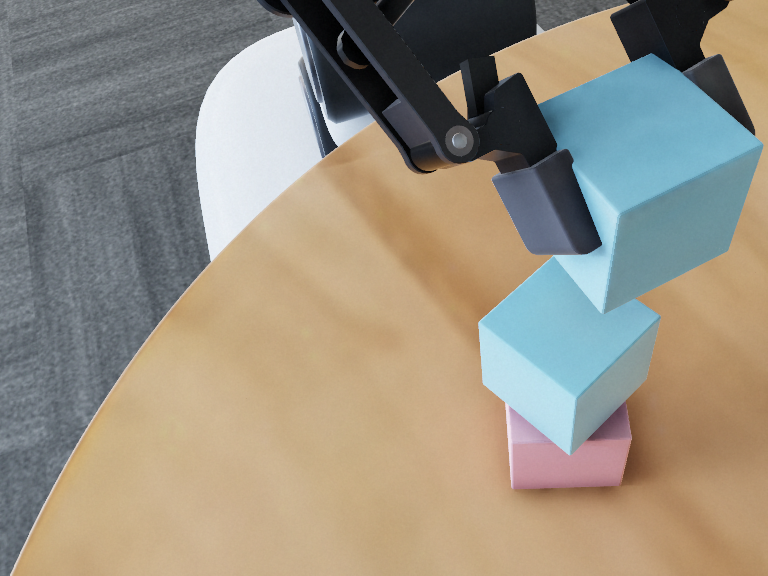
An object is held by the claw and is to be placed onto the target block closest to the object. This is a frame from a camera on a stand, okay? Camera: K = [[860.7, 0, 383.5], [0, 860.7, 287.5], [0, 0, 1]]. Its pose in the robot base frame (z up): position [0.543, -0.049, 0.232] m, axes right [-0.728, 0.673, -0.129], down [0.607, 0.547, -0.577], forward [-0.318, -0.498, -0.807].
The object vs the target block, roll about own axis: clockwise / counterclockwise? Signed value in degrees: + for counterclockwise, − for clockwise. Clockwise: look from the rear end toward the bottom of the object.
-16

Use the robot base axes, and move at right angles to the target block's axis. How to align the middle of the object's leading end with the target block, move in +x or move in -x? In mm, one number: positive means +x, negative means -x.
7.5

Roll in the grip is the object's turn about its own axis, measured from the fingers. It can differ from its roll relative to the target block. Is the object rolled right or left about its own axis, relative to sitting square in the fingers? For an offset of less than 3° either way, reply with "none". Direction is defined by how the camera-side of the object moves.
left

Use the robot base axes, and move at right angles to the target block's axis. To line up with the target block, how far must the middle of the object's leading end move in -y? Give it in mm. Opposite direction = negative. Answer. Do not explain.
5.7

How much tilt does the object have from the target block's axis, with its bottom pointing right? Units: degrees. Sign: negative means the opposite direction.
-1

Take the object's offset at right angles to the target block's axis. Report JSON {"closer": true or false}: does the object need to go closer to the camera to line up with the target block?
{"closer": true}

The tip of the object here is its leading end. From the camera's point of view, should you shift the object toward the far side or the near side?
The near side

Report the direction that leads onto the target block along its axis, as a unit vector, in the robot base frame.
[0.00, 0.00, -1.00]

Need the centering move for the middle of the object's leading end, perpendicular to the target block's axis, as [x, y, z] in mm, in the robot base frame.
[7.5, -5.7, 0.0]

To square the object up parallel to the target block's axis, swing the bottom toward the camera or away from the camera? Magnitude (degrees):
0°

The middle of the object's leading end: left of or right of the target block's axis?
right

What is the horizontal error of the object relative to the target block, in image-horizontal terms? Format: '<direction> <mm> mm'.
right 8.9 mm
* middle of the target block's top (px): (568, 318)
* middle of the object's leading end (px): (620, 233)
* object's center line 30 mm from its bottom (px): (639, 126)
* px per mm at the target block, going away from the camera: 3.6
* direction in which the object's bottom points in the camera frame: [0.11, 0.58, 0.81]
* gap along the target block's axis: 29.5 mm
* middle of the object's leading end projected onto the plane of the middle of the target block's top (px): (609, 312)
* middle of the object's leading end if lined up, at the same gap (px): (575, 240)
